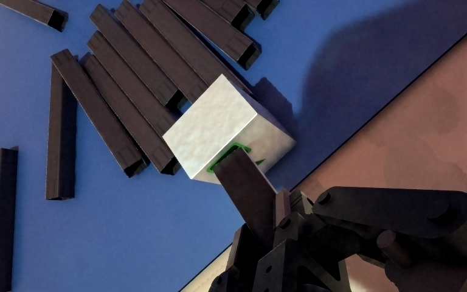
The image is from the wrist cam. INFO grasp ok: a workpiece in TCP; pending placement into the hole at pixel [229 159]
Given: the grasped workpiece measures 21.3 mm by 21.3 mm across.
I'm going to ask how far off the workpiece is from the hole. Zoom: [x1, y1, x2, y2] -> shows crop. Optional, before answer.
[170, 90, 330, 250]
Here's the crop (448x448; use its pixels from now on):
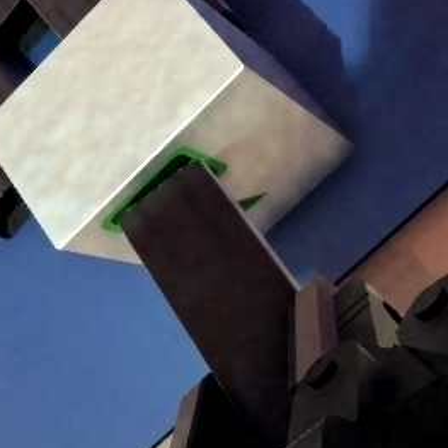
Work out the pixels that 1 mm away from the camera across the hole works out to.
1.8
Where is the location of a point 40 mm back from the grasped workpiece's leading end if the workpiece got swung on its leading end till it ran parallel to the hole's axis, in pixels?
(291, 359)
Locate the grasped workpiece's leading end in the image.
(174, 206)
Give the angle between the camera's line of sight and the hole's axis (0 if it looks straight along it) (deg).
65.4°
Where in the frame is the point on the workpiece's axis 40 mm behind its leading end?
(281, 360)
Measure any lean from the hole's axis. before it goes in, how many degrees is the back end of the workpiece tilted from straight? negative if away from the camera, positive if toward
+5.5°
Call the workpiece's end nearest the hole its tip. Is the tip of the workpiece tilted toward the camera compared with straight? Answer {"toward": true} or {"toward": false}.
{"toward": false}
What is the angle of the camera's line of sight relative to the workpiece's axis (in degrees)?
60.7°
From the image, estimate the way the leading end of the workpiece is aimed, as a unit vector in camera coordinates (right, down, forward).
[-0.50, -0.69, 0.53]
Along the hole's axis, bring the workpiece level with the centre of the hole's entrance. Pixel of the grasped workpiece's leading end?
(151, 176)
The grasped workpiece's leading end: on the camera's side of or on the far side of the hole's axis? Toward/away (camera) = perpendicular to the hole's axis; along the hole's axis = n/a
Camera's side
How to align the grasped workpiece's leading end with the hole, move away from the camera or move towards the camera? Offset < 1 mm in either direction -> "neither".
Away
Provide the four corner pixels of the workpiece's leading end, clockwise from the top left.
(112, 220), (197, 155), (230, 192), (154, 252)
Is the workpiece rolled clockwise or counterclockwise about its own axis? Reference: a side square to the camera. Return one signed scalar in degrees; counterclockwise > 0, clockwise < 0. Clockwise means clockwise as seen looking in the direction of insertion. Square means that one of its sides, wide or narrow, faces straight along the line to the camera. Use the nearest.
6.4
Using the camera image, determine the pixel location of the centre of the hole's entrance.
(166, 195)
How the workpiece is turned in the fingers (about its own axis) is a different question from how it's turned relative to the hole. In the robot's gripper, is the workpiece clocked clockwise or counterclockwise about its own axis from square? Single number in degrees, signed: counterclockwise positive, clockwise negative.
-13.9
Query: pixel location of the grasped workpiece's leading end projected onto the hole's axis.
(188, 224)
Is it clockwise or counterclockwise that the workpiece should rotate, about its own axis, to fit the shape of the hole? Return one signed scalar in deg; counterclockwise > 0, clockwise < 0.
10.5
